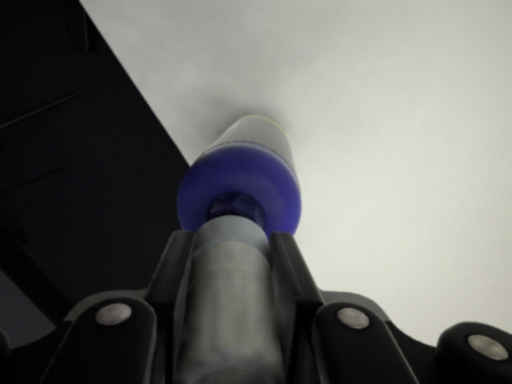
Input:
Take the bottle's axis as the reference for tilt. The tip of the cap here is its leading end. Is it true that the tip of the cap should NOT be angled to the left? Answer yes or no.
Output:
yes
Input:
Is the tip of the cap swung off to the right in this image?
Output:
No.
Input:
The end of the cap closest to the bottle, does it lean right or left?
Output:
It leans left.
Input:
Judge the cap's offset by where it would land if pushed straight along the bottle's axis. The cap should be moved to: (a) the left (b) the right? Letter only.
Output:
a
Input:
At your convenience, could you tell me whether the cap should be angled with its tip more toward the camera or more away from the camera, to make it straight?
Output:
Toward
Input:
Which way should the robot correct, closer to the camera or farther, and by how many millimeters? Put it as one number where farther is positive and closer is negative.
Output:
-3.5 mm
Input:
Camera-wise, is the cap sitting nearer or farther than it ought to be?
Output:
farther
